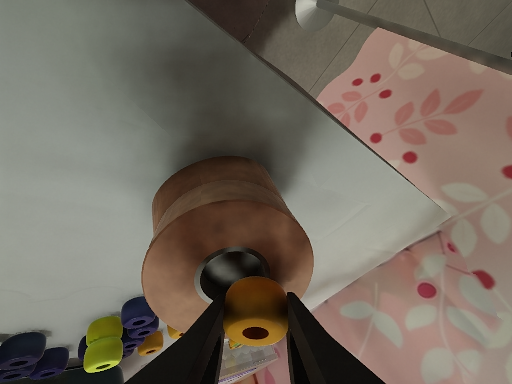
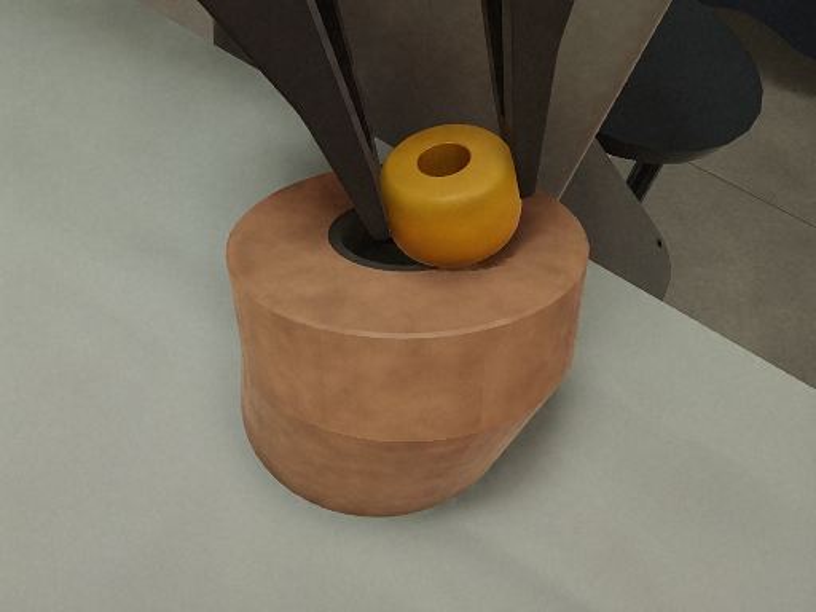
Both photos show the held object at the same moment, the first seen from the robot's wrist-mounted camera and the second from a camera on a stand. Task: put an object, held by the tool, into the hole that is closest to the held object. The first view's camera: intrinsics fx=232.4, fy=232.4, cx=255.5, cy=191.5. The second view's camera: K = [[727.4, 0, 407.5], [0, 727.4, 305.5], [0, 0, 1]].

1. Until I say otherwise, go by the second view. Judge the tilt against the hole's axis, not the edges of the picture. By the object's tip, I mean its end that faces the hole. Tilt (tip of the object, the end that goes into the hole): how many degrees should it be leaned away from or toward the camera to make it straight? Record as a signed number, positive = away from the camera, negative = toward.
-14°
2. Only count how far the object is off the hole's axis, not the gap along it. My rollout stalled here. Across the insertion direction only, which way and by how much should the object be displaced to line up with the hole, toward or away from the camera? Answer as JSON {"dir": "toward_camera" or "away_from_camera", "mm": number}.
{"dir": "away_from_camera", "mm": 5.1}
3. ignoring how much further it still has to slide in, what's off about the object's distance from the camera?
it's too close
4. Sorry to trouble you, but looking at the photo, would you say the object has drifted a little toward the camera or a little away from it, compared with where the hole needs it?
toward
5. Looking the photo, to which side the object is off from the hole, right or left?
Right
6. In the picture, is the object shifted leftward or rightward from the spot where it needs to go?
It's shifted rightward.
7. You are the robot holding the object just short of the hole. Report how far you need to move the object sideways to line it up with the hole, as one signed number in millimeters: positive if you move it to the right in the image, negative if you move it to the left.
-10.8 mm
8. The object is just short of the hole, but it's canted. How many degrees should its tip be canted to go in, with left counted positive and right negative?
+10°
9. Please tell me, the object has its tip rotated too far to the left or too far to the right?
Too far to the right.
